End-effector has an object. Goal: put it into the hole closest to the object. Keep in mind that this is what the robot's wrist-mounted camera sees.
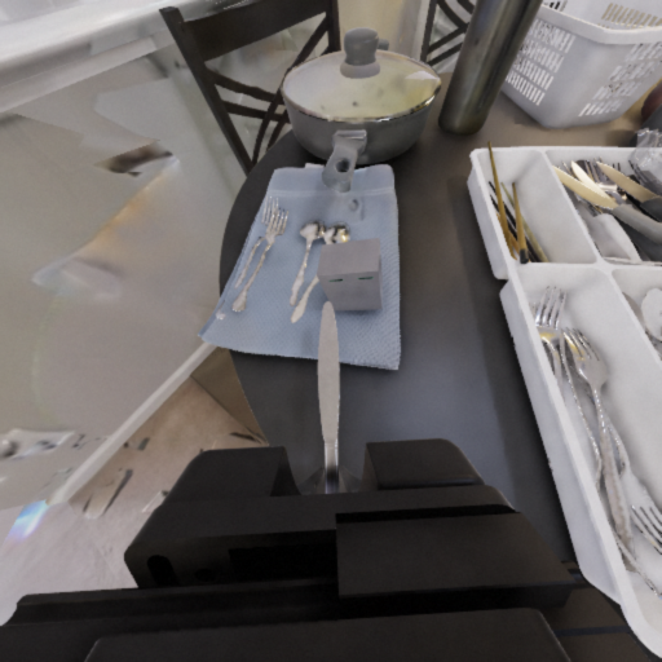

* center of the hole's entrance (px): x=335, y=280
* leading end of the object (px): x=327, y=301
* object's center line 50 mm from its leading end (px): x=329, y=354
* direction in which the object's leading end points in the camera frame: [-0.03, -0.92, 0.40]
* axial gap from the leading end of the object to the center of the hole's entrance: 19.5 mm
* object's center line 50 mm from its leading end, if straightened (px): x=320, y=353
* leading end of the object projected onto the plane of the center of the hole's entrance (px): x=330, y=284

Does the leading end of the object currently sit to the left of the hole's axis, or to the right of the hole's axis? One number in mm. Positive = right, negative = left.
-4.8

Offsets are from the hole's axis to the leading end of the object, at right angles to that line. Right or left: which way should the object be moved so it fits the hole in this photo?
right

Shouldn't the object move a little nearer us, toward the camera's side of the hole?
Yes

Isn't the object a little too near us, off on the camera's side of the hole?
No

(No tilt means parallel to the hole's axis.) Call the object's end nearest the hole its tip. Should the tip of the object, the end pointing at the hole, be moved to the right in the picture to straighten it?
Yes

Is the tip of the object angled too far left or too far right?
Too far left
